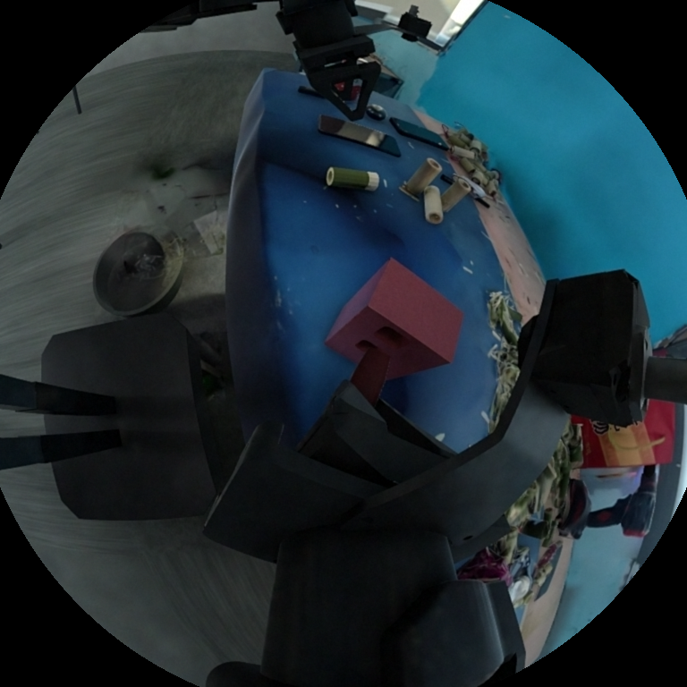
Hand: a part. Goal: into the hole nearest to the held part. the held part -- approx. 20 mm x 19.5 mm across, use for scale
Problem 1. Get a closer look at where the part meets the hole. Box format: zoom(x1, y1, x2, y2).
zoom(330, 310, 440, 420)
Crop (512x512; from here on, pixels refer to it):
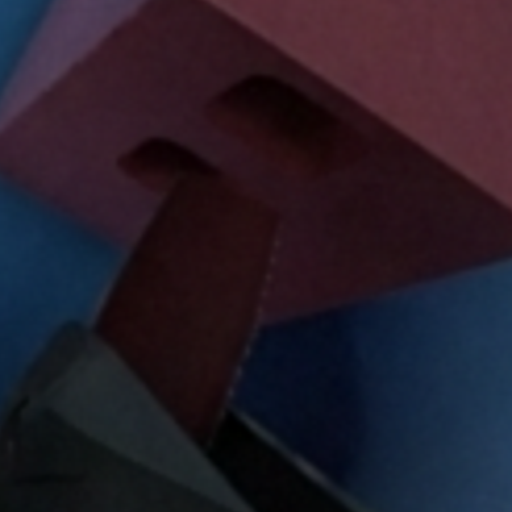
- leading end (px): (221, 208)
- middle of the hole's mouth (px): (286, 129)
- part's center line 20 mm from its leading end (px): (167, 335)
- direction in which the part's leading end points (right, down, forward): [0.40, -0.83, 0.38]
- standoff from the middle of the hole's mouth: 15 mm
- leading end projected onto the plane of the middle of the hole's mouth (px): (257, 123)
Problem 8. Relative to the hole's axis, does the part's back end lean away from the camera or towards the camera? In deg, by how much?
away, 1°
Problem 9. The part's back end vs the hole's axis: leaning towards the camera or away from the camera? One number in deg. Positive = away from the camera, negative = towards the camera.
1
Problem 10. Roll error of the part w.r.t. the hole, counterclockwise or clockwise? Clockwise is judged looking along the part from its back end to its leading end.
counterclockwise
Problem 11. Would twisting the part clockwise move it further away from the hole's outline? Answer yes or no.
No
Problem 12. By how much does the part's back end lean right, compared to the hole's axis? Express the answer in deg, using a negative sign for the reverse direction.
1
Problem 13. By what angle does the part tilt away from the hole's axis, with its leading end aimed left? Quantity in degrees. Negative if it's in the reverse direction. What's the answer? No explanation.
1
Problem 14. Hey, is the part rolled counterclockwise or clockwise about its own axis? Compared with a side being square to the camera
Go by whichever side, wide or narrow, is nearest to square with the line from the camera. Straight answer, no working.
clockwise
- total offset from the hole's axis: 4 mm
